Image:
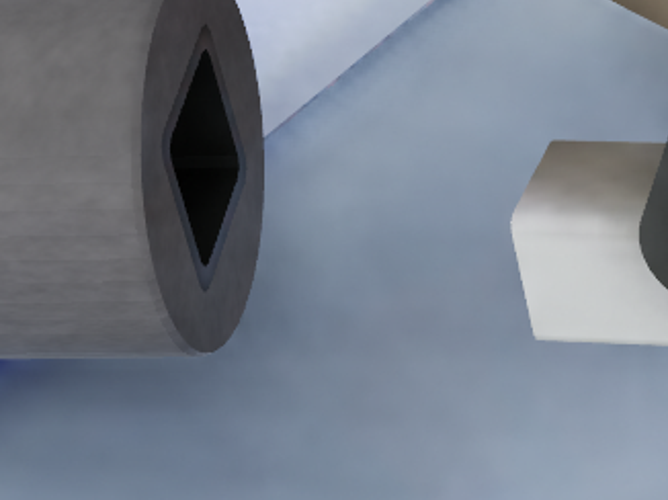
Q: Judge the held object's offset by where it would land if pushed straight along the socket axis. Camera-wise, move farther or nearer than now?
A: Farther
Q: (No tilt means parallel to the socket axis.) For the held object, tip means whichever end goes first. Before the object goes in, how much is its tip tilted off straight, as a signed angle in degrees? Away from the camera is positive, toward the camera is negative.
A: +6°
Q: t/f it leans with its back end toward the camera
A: true
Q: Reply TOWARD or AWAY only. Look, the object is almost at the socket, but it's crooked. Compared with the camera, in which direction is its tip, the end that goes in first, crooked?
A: AWAY
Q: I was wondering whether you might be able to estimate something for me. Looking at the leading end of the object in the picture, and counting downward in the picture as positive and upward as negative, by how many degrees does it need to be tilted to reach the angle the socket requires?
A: +3°
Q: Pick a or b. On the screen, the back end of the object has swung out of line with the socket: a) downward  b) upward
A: a
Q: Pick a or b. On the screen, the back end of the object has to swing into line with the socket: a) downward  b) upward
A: b
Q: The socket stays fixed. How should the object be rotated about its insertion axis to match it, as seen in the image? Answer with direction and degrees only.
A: counterclockwise 6 degrees
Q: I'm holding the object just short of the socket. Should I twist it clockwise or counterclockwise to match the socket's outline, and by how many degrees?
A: Counterclockwise, 6 degrees.
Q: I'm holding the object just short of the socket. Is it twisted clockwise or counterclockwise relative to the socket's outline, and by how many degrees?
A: Clockwise, 6 degrees.
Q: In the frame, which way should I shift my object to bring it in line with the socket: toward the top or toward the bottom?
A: top
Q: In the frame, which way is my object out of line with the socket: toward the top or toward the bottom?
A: bottom
